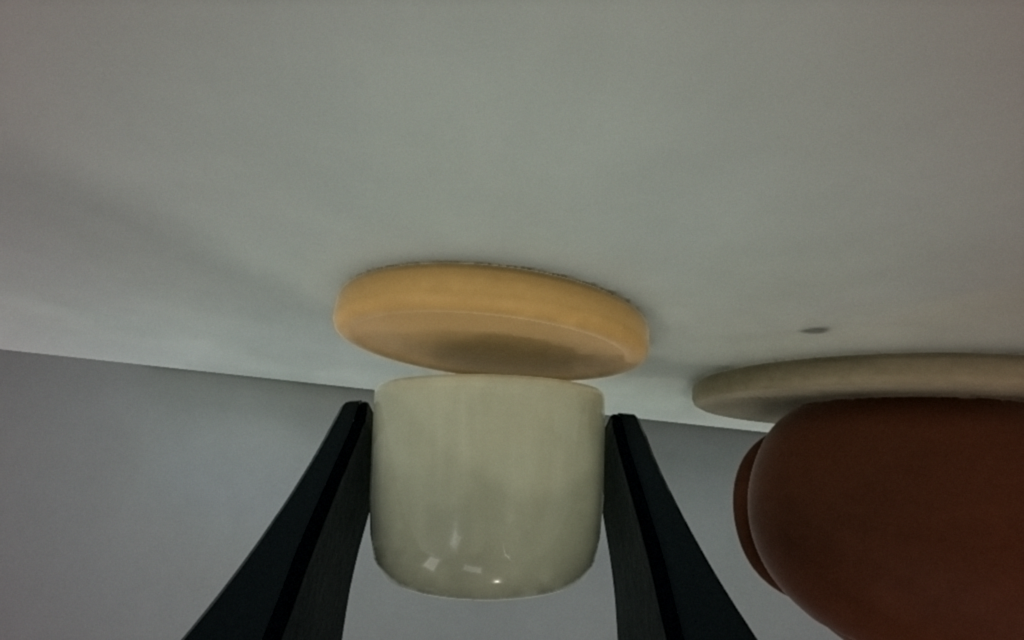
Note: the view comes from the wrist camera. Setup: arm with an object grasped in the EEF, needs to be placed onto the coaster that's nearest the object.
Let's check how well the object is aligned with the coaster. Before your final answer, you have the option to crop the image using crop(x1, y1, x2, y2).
crop(170, 40, 770, 640)
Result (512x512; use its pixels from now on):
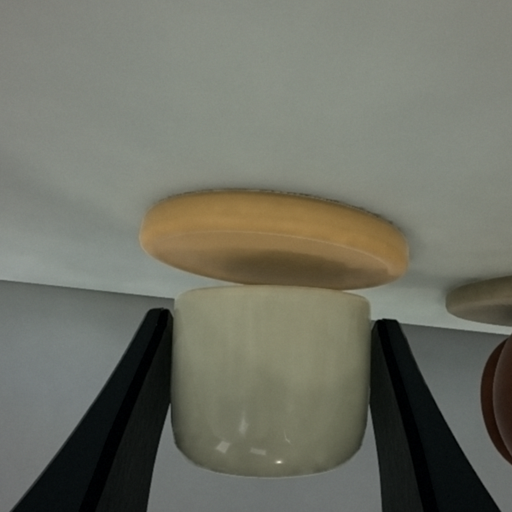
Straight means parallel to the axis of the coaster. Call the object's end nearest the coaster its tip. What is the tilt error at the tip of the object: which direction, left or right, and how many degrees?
Left, 4°
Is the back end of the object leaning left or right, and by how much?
Right, 4°
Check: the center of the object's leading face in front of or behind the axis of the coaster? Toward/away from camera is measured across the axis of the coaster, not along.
behind
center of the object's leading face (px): (274, 300)
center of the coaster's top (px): (274, 264)
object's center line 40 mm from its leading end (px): (267, 454)
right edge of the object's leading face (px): (368, 304)
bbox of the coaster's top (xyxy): [140, 219, 408, 288]
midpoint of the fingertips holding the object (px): (273, 328)
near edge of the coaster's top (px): (277, 221)
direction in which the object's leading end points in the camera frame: [0.03, -0.96, 0.29]
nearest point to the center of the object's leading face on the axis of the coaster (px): (270, 297)
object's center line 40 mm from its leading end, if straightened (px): (258, 453)
